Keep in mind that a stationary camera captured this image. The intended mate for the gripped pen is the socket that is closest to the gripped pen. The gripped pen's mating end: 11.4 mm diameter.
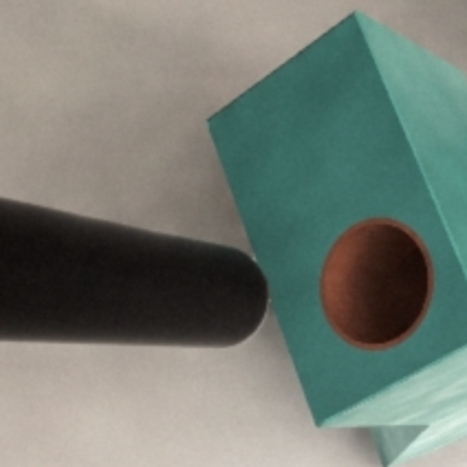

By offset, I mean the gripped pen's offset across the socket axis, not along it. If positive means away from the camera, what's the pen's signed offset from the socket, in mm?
-1.0 mm
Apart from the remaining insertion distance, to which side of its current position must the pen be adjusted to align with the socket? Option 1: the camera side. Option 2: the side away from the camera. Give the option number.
2
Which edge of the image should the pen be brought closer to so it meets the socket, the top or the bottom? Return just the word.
top
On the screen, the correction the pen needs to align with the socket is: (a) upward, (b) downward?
(a) upward
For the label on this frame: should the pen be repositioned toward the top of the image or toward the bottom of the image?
Top
